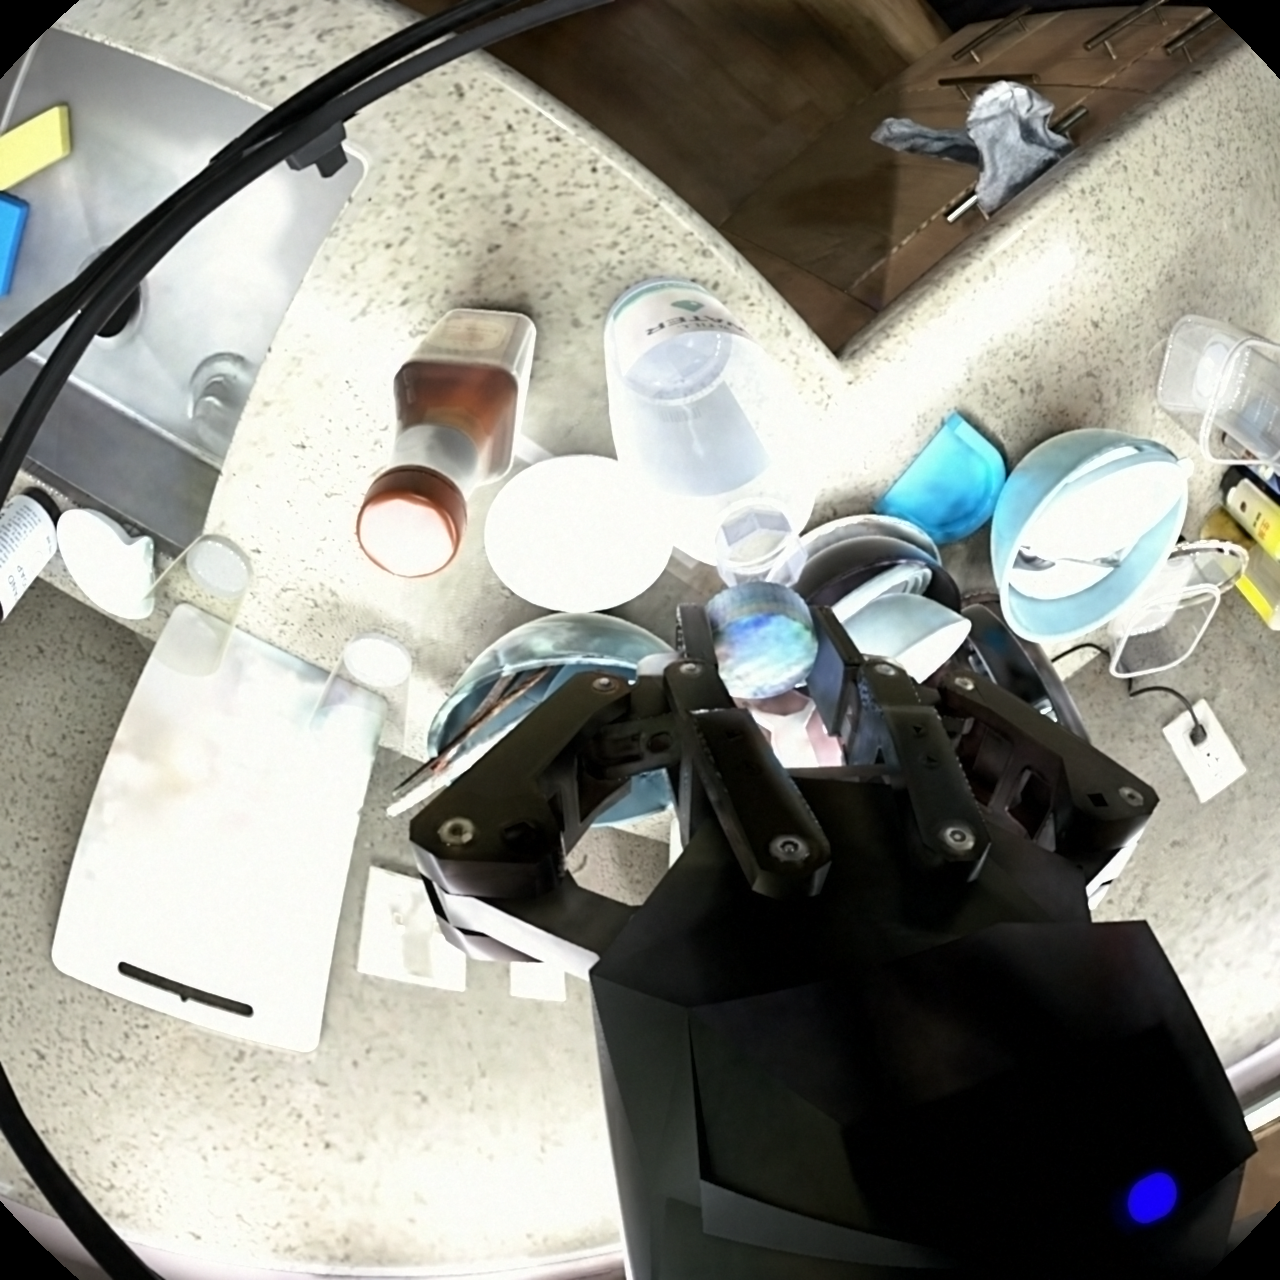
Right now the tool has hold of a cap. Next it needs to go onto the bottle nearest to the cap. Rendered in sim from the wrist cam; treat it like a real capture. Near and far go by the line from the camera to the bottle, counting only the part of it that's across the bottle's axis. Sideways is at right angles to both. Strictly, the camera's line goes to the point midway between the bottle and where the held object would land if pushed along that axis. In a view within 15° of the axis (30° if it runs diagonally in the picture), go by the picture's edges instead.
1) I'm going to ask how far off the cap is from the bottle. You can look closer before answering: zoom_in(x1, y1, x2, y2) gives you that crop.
zoom_in(620, 450, 880, 710)
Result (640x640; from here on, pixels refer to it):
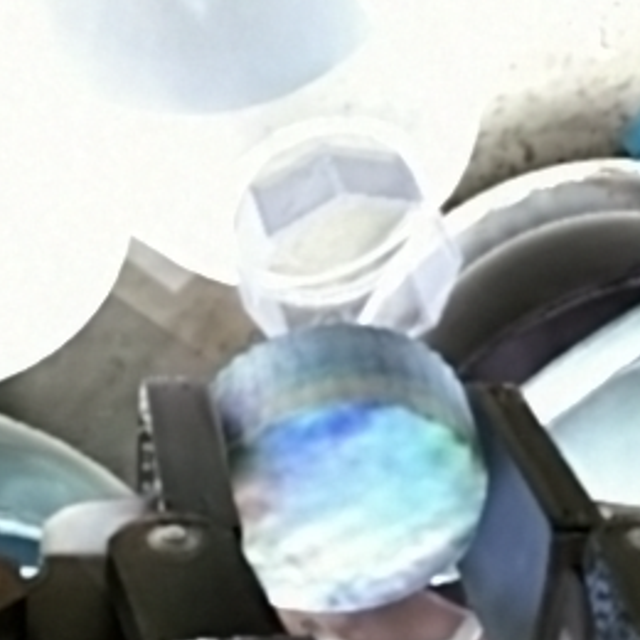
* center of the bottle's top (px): (354, 283)
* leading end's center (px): (330, 433)
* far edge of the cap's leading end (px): (363, 528)
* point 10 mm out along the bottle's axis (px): (375, 335)
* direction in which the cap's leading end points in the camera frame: [0.01, -0.66, 0.75]
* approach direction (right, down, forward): [-0.08, -0.71, 0.70]
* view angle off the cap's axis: 41 degrees
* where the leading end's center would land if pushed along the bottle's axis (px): (300, 341)

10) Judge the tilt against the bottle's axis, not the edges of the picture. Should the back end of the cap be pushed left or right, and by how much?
Right, 4°

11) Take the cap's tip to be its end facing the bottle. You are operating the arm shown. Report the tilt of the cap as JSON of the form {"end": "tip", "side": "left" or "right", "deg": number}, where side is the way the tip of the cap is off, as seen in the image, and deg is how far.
{"end": "tip", "side": "right", "deg": 4}

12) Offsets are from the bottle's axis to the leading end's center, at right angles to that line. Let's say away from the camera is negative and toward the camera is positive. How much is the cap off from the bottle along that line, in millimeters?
-6 mm

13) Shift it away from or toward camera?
Toward

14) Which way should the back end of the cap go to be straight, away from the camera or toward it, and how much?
Away from the camera, 6 degrees.

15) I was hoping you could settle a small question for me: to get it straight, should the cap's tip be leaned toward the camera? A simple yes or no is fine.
Yes
